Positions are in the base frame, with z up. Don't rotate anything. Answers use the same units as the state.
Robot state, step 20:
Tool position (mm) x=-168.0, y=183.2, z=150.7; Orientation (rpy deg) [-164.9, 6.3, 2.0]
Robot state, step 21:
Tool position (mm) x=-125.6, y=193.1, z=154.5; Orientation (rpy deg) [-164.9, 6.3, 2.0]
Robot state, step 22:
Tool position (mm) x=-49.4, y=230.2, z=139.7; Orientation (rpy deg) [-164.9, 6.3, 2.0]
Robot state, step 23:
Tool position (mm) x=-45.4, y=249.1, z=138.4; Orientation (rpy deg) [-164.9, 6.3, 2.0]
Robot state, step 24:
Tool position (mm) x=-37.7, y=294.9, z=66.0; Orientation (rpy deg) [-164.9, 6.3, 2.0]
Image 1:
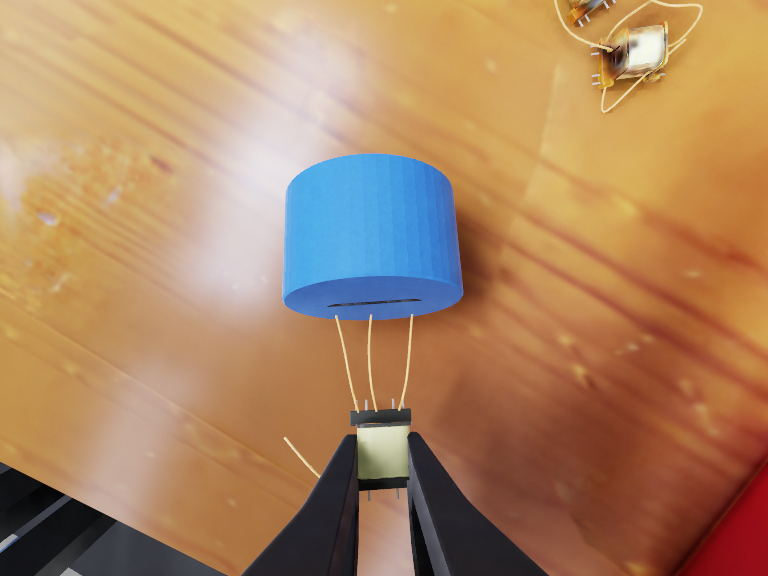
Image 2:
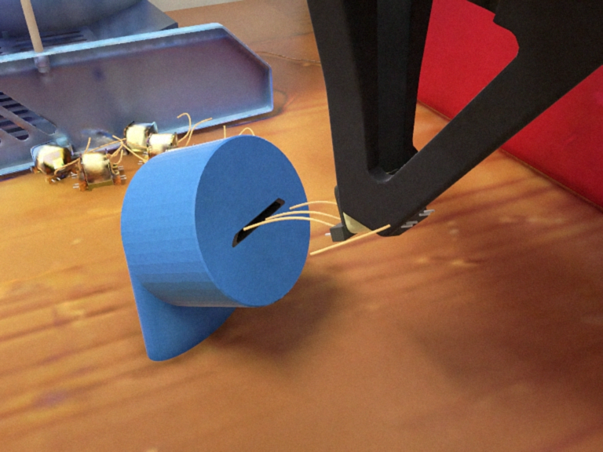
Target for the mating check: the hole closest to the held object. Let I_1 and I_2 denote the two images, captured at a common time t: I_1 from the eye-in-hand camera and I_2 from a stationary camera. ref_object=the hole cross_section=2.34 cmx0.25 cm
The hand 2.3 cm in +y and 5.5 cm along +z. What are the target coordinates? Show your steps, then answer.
Now at x=-37.7, y=294.9, z=66.0
Move by x=0.0, y=23.0, z=55.0
x: -37.7 + 0.0 = -37.7
y: 294.9 + 23.0 = 317.9
z: 66.0 + 55.0 = 121.0
=> x=-37.7, y=317.9, z=121.0
